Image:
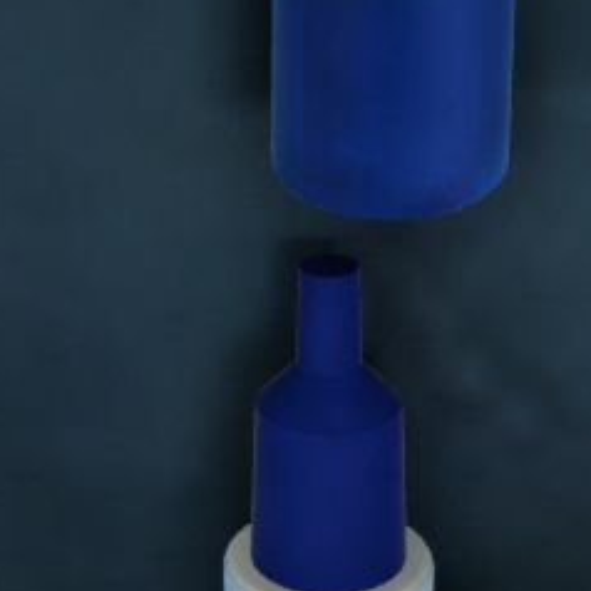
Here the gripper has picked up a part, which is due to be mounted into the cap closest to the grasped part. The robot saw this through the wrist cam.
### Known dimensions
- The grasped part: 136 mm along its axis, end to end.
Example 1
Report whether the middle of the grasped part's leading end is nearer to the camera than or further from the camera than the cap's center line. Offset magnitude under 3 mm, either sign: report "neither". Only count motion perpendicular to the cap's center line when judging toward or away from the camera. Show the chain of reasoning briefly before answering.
Leading end at (329, 265), cap at (389, 157)
Gap along the axis ≈ 10.8 mm
Pushed straight in, it lands at (329, 121)
Its miss has a component of 36.0 px further from the camera
Scale that way ≈ 8.23 px/mm
Offset = 36.0 / 8.23 = 4.4 mm
Final answer: Further

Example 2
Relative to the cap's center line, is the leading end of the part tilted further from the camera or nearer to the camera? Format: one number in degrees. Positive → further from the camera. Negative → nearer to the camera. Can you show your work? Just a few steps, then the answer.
Leading end at (329, 265)
20 mm back along its center line: (328, 528)
If it were straight, that would be at (328, 495)
The difference has a component of 37.1 px nearer to the camera
At about 9.35 px/mm, that's 37.1 / 9.35 = 4.0 mm
Its rear end leans asin(4.0 / 20) = 12° that way, so its leading end points further from the camera
Final answer: 12

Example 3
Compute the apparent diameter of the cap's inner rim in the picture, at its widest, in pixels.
219

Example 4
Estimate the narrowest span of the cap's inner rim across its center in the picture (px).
111

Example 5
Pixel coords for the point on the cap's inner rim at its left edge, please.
(279, 157)

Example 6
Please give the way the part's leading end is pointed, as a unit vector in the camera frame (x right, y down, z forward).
[-0.04, -0.91, -0.41]

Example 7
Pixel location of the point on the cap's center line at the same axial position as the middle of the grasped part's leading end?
(385, 304)
